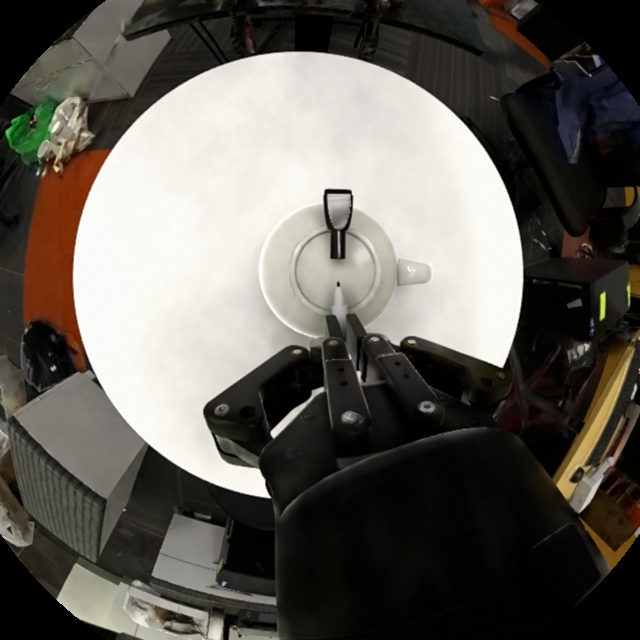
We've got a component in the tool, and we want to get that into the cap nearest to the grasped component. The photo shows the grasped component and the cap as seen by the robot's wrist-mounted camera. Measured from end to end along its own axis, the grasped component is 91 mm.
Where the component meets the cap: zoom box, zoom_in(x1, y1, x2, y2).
zoom_in(300, 240, 400, 340)
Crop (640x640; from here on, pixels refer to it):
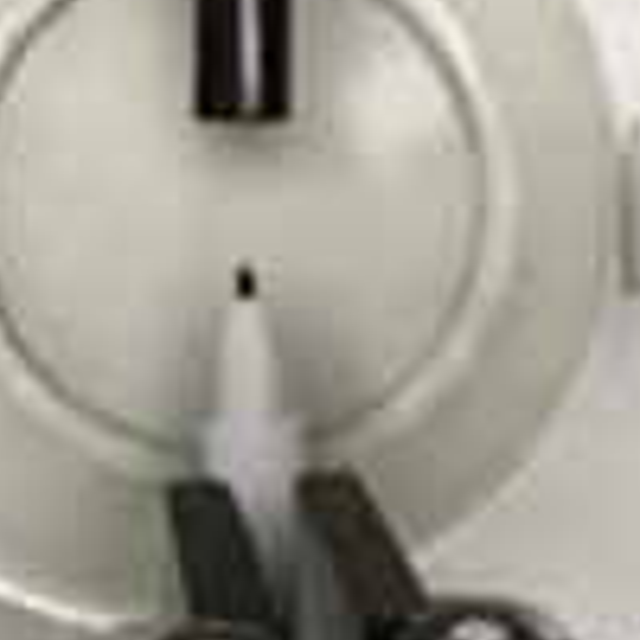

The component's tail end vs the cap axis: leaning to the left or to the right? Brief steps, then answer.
Leading end at [243, 259]
20 mm back along its center line: [254, 456]
If it were straight, that would be at [241, 455]
The difference has a component of 12.8 px to the right
At about 9.81 px/mm, that's 12.8 / 9.81 = 1.3 mm
Its tail end leans asin(1.3 / 20) = 4° that way, so its leading end points to the left
Final answer: right
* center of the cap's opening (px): [242, 123]
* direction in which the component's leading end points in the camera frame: [-0.06, -0.99, -0.14]
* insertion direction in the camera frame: [0.00, -0.98, -0.20]
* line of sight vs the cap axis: 88°
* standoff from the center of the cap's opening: 13.9 mm
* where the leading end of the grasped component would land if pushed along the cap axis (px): [245, 122]
